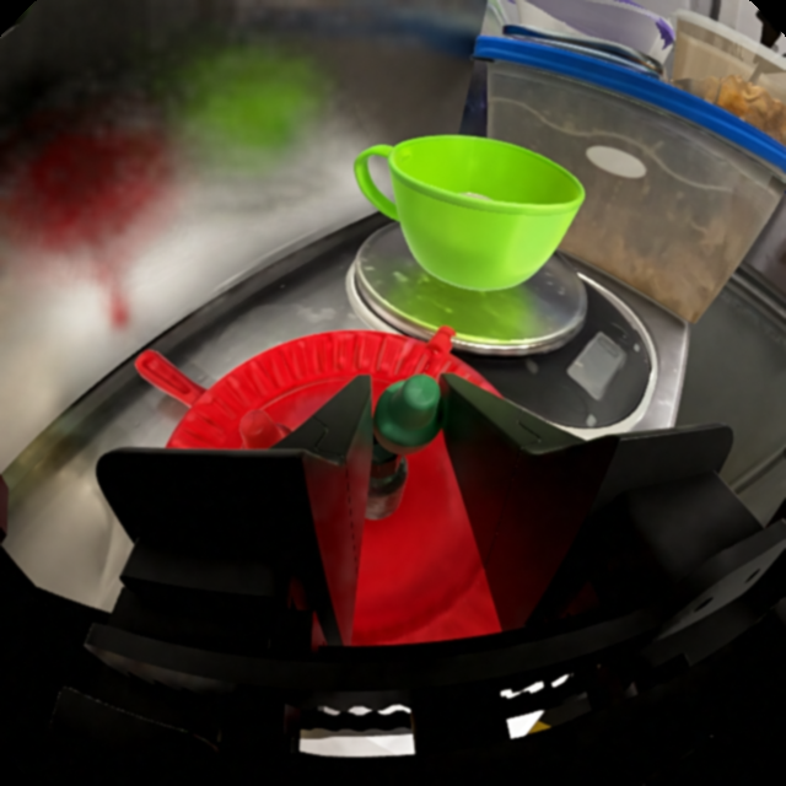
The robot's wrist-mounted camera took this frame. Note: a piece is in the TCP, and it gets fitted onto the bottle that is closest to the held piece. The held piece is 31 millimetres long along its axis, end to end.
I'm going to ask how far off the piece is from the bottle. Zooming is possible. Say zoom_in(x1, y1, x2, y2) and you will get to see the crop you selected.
zoom_in(290, 260, 530, 500)
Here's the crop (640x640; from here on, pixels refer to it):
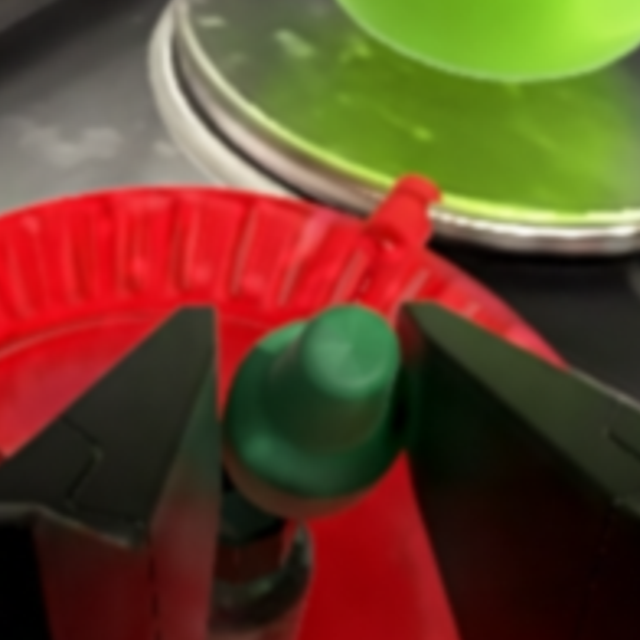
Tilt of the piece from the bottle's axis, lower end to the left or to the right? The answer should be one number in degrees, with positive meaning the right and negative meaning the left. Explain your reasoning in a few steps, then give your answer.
Lower end at (306,436)
30 mm back along its center line: (333,344)
If it were straight, that would be at (321,258)
The difference has a component of 11.8 px to the right
At about 11.2 px/mm, that's 11.8 / 11.2 = 1.1 mm
Its tail end leans asin(1.1 / 30) = 2° that way, so its lower end points to the left
So: -2
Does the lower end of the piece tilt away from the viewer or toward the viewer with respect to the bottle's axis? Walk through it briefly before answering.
If it were straight, the piece would be seen about 33° from end-on
It's seen about 16° from end-on
Its tail end leans 33 - 16 = 17° toward the viewer, so its lower end points away from the viewer
So: away
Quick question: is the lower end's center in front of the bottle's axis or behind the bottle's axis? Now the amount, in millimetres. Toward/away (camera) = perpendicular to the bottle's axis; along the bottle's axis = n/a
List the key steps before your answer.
Lower end at (306,436), bottle at (235,490)
Gap along the axis ≈ 11.1 mm
Pushed straight on, it lands at (302,484)
Its miss has a component of 9.0 px away from the viewer
Scale that way ≈ 6.97 px/mm
Offset = 9.0 / 6.97 = 1.3 mm
So: 1.3 mm behind
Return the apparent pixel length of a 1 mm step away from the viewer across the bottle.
7.0
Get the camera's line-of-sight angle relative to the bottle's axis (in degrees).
29
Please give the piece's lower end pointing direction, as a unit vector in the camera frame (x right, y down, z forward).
[-0.05, 0.34, 0.94]
